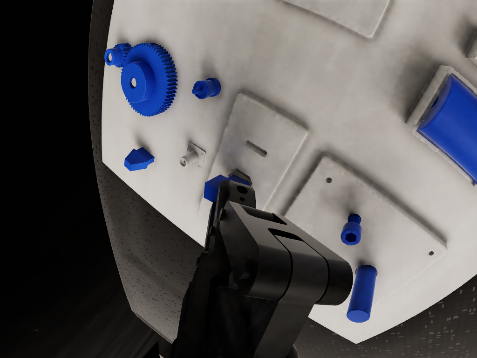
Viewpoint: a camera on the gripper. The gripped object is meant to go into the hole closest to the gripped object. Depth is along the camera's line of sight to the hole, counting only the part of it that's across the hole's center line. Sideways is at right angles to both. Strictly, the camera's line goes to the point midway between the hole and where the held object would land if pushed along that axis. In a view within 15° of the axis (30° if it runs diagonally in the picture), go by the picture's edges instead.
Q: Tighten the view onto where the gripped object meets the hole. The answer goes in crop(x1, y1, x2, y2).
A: crop(200, 140, 300, 240)
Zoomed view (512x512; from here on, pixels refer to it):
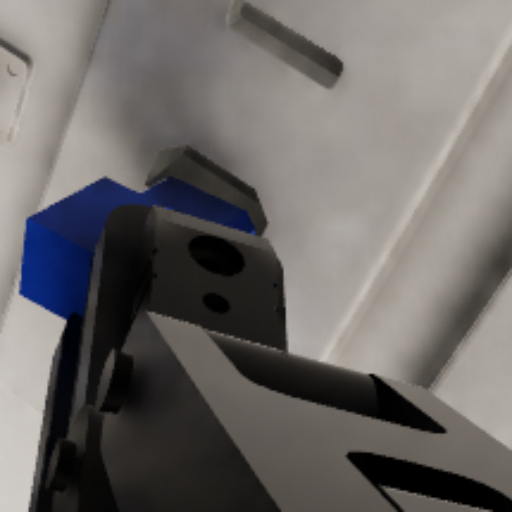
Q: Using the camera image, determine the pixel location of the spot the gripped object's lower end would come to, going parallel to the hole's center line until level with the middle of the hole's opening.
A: (208, 212)
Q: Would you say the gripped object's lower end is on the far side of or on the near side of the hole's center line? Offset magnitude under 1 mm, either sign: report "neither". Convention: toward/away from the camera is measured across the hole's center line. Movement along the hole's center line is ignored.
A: Far side
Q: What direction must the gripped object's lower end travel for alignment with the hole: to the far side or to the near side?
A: Near side
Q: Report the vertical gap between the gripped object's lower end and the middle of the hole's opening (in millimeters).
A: 1.5 mm
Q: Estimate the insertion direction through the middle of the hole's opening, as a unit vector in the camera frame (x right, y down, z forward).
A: [0.49, -0.43, 0.76]
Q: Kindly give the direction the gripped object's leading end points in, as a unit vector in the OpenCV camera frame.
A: [0.55, -0.34, 0.77]
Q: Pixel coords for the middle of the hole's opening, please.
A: (208, 195)
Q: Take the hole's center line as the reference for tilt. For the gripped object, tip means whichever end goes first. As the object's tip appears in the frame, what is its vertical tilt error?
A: Tip tilted down
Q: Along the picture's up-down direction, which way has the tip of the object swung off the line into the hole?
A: Downward
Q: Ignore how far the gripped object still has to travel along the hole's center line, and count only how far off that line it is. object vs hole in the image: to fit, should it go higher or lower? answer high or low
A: high
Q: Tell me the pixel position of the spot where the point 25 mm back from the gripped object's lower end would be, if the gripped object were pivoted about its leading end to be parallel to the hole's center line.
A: (107, 305)
